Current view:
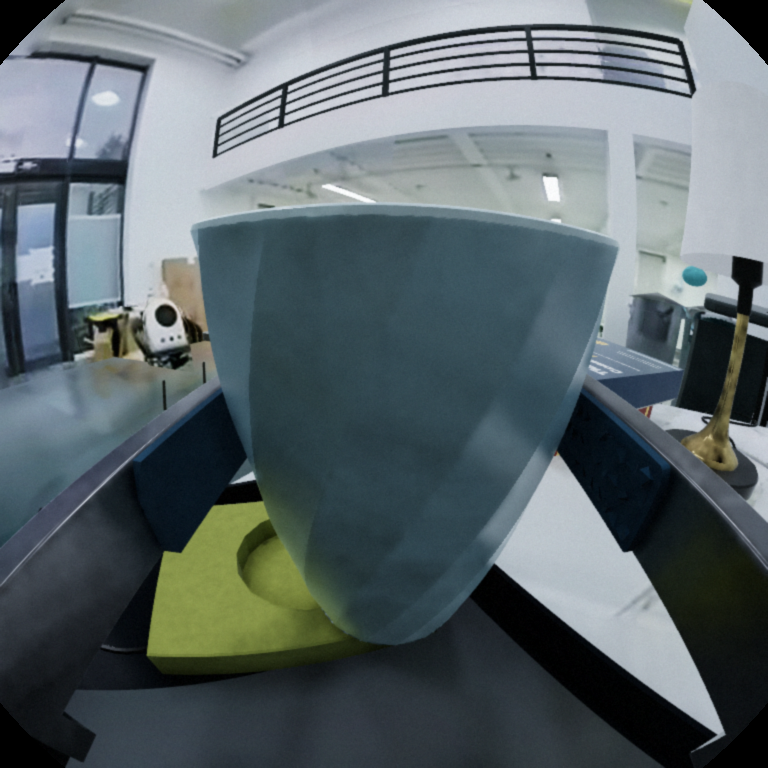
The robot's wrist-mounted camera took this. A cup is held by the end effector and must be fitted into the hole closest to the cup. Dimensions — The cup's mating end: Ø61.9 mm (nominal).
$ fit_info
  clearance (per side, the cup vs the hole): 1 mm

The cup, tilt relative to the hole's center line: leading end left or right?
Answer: Right
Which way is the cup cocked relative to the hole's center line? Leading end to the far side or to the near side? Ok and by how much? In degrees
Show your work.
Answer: Leading end at [388, 579]
50 mm back along its center line: [393, 496]
If it were straight, that would be at [394, 480]
The difference has a component of 14.5 px to the near side
At about 1.89 px/mm, that's 14.5 / 1.89 = 7.7 mm
Its upper end leans asin(7.7 / 50) = 9° that way, so its leading end points to the far side
Final answer: Far side, 9°
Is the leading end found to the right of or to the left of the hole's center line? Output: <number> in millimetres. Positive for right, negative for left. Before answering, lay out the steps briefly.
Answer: Leading end at [388, 579], hole at [305, 553]
Gap along the axis ≈ 5.1 mm
Pushed straight in, it lands at [387, 587]
Its miss has a component of 80.8 px right
Scale that way ≈ 2.33 px/mm
Offset = 80.8 / 2.33 = 34.7 mm
Final answer: 34.7
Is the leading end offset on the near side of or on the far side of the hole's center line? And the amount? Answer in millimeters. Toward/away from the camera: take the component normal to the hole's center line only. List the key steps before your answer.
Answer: Leading end at [388, 579], hole at [305, 553]
Gap along the axis ≈ 5.1 mm
Pushed straight in, it lands at [387, 587]
Its miss has a component of 37.0 px to the near side
Scale that way ≈ 1.68 px/mm
Offset = 37.0 / 1.68 = 22.0 mm
Final answer: Near side, 22.0 mm
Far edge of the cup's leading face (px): [379, 526]
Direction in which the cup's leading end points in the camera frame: [-0.02, 0.89, 0.45]
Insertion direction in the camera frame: [-0.03, 0.95, 0.31]
